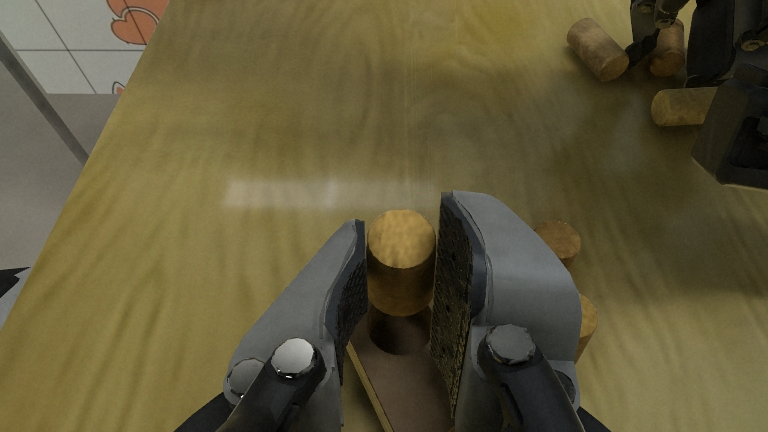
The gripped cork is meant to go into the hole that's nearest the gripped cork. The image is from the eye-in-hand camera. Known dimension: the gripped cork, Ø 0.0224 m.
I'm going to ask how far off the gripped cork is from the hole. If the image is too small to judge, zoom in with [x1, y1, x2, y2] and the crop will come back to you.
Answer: [290, 120, 540, 370]
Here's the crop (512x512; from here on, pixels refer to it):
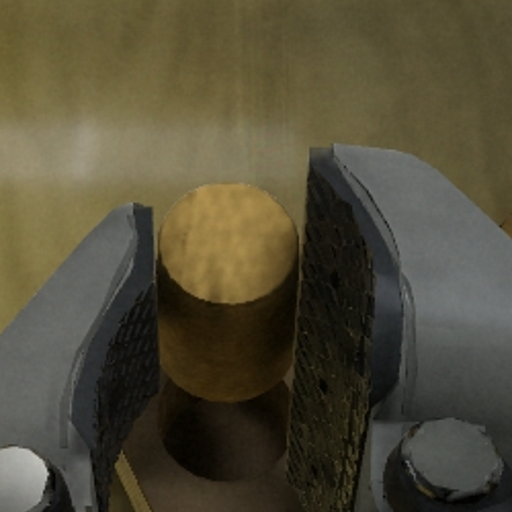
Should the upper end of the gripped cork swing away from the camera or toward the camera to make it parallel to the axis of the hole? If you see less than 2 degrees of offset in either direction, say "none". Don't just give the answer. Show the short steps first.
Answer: Lower end at (225, 332)
30 mm back along its center line: (228, 241)
If it were straight, that would be at (227, 219)
The difference has a component of 21.3 px toward the camera
At about 6.49 px/mm, that's 21.3 / 6.49 = 3.3 mm
Its upper end leans asin(3.3 / 30) = 6° that way, so its lower end points away from the camera
Answer: Away
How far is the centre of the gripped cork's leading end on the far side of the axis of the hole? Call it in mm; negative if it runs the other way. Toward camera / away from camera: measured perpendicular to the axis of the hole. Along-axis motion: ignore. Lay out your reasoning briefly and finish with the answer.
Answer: Lower end at (225, 332), hole at (226, 413)
Gap along the axis ≈ 21.6 mm
Pushed straight in, it lands at (225, 393)
Its miss has a component of 20.2 px away from the camera
Scale that way ≈ 5.49 px/mm
Offset = 20.2 / 5.49 = 3.7 mm
Answer: +3.7
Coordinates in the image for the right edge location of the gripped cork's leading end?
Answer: (300, 333)
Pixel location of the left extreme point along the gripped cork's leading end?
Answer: (151, 331)
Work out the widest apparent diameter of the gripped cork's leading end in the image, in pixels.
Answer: 148 px
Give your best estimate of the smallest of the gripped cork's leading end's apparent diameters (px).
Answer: 137 px
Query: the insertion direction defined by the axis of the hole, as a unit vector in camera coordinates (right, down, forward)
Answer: [0.02, 0.59, 0.80]
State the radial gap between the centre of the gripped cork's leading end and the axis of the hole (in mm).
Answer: 3.7 mm
